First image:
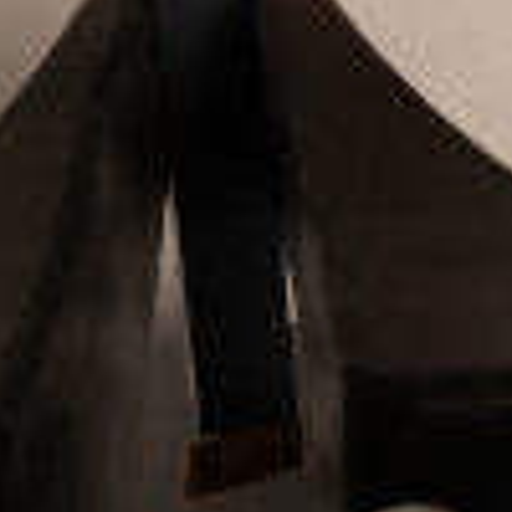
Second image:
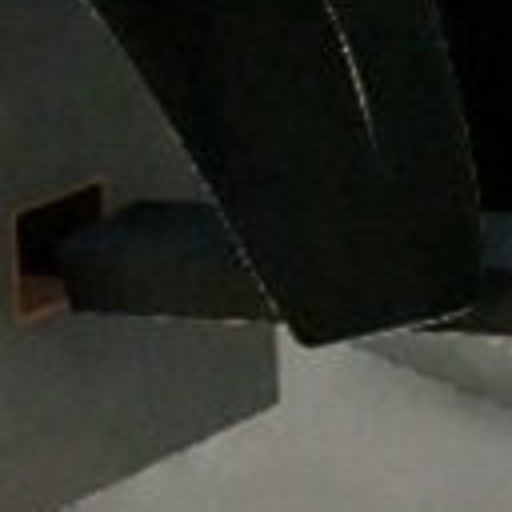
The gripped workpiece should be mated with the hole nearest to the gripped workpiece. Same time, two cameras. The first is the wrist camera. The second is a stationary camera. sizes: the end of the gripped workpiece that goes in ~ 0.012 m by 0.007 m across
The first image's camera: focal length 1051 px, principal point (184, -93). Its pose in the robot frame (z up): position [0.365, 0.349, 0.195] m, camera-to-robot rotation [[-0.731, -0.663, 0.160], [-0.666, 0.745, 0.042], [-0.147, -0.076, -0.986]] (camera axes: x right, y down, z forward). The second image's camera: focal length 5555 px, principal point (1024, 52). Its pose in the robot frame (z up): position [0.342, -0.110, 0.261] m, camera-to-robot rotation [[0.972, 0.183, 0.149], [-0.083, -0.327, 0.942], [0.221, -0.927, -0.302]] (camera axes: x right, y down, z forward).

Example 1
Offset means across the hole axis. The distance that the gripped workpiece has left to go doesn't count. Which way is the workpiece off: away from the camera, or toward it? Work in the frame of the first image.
toward
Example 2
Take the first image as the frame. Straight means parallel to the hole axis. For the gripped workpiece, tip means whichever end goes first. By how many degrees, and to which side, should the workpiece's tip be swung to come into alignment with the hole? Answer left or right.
13 degrees, right
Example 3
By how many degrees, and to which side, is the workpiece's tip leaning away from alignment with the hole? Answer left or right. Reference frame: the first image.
13 degrees, left
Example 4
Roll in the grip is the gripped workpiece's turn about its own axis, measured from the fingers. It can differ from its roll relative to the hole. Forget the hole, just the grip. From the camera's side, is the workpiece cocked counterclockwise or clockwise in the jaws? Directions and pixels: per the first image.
counterclockwise
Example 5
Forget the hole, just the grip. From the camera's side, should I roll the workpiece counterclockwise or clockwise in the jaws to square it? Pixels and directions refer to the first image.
clockwise
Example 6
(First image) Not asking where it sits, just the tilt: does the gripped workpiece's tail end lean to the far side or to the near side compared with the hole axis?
near side
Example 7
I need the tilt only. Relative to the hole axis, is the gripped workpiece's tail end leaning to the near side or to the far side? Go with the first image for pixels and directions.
near side
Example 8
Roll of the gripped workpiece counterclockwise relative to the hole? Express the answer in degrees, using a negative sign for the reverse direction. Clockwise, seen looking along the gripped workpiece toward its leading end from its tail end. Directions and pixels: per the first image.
11
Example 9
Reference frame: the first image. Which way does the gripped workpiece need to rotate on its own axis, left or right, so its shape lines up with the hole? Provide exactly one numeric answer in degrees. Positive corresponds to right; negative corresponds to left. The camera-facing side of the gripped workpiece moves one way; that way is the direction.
-11
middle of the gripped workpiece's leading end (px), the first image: (244, 409)
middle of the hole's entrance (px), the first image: (244, 455)
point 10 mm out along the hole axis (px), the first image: (217, 386)
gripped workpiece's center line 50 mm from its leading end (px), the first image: (206, 34)
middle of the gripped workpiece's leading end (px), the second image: (103, 256)
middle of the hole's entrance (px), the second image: (61, 249)
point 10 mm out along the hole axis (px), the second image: (149, 257)
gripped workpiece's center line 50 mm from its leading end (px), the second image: (474, 272)
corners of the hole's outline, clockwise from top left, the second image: (15, 215), (101, 181), (106, 281), (20, 318)
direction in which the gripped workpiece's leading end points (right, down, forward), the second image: [-0.78, -0.01, 0.63]
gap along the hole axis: 0.62 cm
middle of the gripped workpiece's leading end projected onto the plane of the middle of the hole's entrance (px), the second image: (49, 250)
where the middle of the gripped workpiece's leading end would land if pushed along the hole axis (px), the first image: (261, 453)
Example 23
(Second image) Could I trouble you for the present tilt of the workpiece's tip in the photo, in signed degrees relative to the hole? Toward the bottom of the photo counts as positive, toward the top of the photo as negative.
+2°
